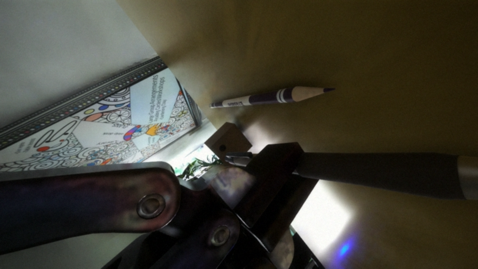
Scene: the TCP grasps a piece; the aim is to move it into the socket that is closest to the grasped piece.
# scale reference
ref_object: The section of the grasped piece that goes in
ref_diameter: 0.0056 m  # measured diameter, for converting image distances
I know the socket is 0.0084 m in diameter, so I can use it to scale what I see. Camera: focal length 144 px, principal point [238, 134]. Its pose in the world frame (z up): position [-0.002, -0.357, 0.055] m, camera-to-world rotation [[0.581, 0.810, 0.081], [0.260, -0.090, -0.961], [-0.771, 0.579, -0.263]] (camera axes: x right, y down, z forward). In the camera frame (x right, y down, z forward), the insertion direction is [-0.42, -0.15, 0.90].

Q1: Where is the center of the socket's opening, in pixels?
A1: [222, 148]
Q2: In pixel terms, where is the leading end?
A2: [227, 158]
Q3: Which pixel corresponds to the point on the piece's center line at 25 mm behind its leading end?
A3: [239, 159]
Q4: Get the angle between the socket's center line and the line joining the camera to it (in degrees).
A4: 23
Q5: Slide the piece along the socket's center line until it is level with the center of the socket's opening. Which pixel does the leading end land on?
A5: [217, 149]
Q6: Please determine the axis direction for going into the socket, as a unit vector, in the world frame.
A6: [-0.29, -0.96, 0.00]
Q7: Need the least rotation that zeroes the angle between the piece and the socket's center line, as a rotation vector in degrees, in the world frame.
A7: [11, -3, -11]
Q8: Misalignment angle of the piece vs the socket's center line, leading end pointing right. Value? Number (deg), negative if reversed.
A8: -4
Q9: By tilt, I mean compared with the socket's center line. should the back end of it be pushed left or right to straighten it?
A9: left
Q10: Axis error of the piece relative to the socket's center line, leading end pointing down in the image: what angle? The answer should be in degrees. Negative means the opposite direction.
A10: 15
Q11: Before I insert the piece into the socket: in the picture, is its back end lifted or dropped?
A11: Lifted
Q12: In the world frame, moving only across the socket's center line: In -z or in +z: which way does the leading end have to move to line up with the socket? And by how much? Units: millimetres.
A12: 6.4 mm -z
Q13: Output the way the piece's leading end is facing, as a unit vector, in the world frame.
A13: [-0.10, -0.98, 0.19]
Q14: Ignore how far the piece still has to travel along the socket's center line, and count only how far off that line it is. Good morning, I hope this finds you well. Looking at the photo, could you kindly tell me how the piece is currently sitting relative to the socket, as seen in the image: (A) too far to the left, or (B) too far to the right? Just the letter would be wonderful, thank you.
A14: A
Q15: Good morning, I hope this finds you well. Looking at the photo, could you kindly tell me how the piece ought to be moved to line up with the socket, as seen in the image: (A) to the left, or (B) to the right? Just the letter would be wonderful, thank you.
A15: B
